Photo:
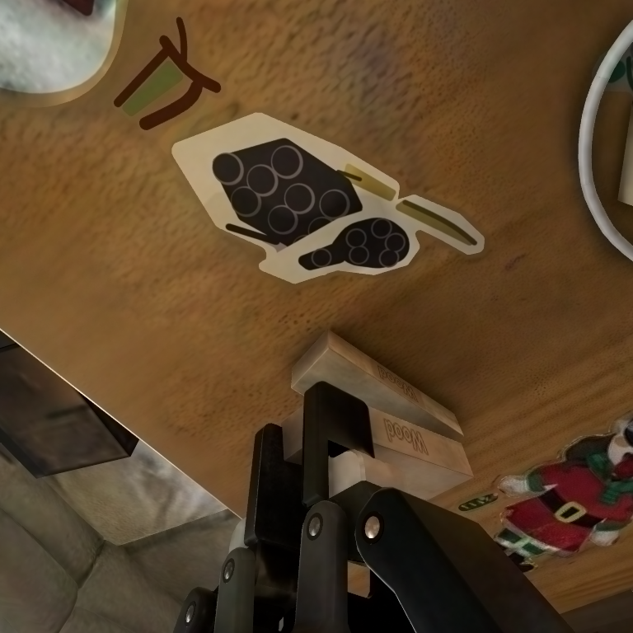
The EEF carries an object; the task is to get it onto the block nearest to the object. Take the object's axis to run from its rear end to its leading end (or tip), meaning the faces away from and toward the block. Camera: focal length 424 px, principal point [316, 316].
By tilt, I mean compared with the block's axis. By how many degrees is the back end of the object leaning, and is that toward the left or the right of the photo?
2°, toward the right.
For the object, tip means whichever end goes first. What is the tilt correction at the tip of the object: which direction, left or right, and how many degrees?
Right, 2°
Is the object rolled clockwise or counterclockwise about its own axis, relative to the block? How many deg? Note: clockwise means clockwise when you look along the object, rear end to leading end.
clockwise, 1 deg
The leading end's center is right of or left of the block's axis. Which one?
left
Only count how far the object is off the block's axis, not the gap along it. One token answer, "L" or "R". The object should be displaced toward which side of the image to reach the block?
R
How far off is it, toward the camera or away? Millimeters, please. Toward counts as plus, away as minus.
+3 mm
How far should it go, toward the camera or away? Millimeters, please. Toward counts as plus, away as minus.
-3 mm
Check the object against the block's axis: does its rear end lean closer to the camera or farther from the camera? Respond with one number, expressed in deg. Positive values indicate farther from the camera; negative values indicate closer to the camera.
18
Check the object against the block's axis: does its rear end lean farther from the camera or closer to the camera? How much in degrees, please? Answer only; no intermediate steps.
farther, 18 deg
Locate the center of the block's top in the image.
[380, 413]
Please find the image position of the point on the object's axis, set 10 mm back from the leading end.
[383, 458]
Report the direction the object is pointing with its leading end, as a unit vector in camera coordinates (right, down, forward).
[-0.11, -0.71, 0.70]
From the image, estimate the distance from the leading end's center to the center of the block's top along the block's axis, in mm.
14 mm
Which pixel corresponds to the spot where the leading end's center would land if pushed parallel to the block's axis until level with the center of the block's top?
[373, 409]
